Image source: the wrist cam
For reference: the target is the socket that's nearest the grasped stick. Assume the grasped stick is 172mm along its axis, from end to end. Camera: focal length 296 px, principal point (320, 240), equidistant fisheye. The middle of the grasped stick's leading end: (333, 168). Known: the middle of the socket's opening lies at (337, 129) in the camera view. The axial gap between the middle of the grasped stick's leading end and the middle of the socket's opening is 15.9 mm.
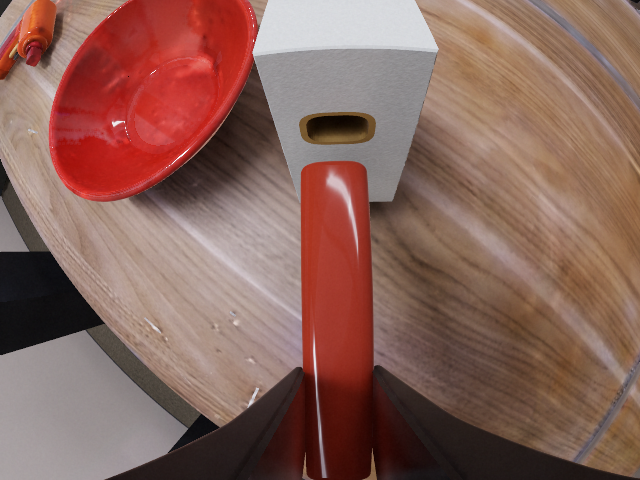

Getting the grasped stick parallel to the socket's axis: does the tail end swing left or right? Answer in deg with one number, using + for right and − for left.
-1
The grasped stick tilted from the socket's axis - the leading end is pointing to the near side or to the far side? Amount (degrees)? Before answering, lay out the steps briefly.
If it were straight, the grasped stick would be seen about 58° from end-on
It's seen about 52° from end-on
Its tail end leans 58 - 52 = 6° to the near side, so its leading end points to the far side
Final answer: 6° to the far side
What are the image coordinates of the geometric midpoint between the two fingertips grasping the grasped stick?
(334, 377)
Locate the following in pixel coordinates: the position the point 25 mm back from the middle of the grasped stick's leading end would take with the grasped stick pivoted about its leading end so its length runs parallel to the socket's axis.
(334, 244)
